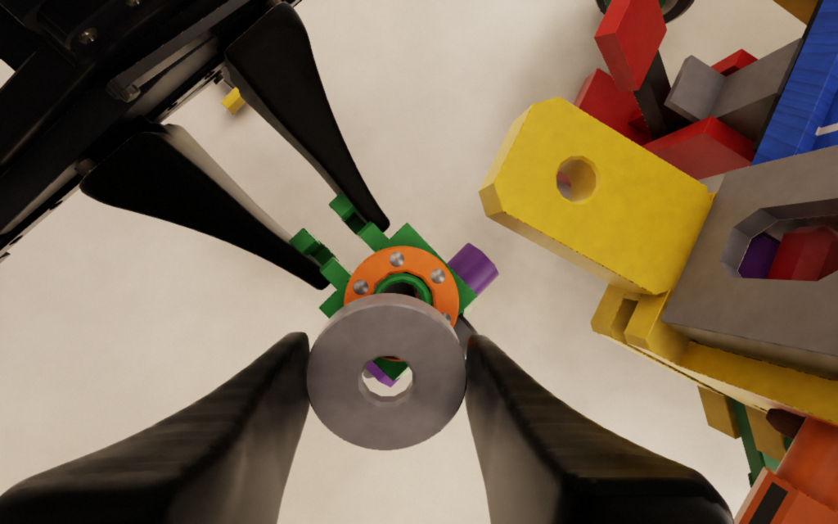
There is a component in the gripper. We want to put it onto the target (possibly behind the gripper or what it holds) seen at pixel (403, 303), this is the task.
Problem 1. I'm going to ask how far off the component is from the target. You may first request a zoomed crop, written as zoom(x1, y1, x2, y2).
zoom(190, 110, 580, 500)
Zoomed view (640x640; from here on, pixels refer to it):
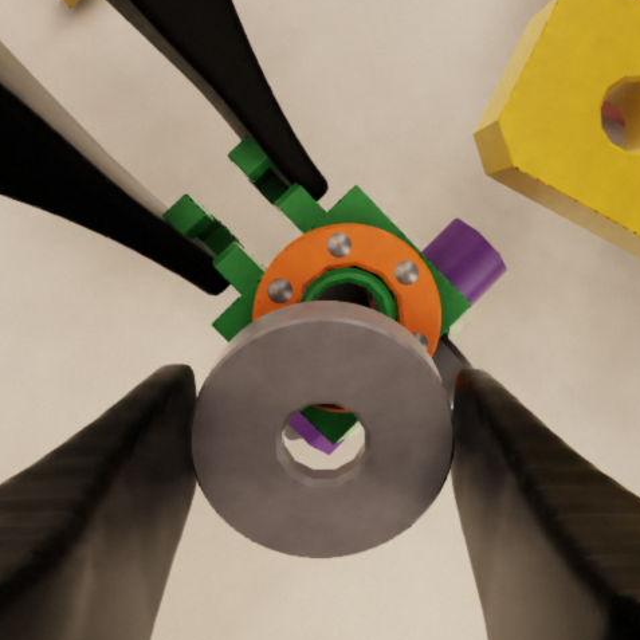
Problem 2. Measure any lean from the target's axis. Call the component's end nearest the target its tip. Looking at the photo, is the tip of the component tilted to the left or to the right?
To the right.
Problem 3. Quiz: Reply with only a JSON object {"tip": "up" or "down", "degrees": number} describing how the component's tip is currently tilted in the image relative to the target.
{"tip": "up", "degrees": 13}
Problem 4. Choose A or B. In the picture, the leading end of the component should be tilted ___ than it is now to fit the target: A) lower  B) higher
A
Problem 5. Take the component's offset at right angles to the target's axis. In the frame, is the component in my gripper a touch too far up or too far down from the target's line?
down
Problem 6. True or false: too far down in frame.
True
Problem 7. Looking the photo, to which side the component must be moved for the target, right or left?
Right
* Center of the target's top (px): (349, 318)
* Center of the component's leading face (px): (325, 416)
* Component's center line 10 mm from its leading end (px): (323, 443)
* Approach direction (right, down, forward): [-0.14, 0.01, 0.99]
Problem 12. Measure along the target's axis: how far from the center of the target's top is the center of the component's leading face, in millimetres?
Hard to tell from nearly end-on: about 4 to 18 mm. A look from the side would settle it.
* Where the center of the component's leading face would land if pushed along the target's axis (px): (322, 405)
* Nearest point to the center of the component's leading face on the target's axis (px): (354, 322)
